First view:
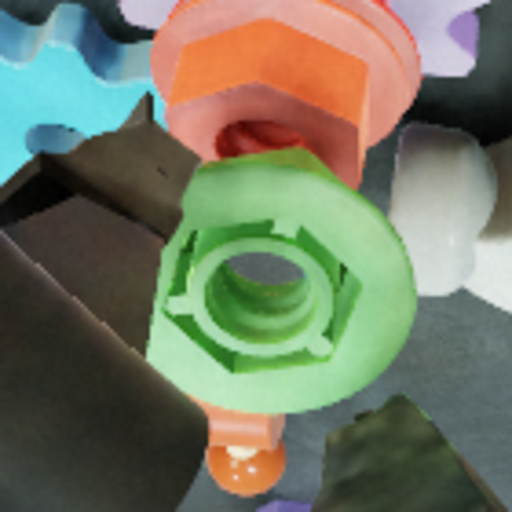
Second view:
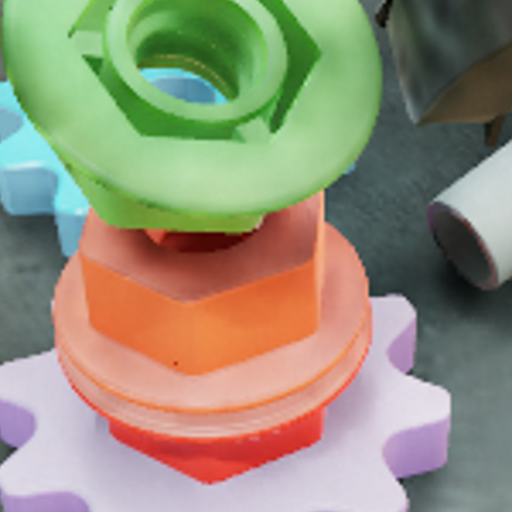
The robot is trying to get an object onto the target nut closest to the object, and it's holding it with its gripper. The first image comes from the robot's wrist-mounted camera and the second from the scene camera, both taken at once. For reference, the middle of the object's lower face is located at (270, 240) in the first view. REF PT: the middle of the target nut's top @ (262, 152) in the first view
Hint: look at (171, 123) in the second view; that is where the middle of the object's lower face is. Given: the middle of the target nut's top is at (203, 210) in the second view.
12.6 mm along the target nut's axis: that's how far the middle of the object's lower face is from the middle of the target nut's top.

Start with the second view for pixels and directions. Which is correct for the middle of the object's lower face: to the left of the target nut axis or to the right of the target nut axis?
Left

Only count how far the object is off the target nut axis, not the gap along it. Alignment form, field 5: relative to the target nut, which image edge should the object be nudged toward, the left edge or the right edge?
Right edge

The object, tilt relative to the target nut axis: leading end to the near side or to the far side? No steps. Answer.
Far side

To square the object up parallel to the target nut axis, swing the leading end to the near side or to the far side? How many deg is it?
Near side, 20°

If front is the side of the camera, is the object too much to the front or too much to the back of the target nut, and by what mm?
Too much to the front, 1.9 mm.

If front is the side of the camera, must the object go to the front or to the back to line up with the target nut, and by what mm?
To the back, 1.9 mm.

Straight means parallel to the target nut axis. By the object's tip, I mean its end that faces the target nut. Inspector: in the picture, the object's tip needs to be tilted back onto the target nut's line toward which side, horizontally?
Right

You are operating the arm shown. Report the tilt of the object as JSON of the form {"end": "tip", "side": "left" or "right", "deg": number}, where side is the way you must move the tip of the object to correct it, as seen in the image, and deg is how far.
{"end": "tip", "side": "right", "deg": 15}
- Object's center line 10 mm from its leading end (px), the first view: (262, 287)
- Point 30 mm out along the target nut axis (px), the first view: (219, 361)
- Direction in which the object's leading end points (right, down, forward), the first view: [0.11, -0.33, 0.94]
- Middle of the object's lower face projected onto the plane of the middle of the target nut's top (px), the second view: (181, 223)
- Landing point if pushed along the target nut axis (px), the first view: (285, 157)

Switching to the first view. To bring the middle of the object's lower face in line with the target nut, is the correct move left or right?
Left

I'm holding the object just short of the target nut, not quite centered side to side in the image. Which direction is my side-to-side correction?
Leftward.
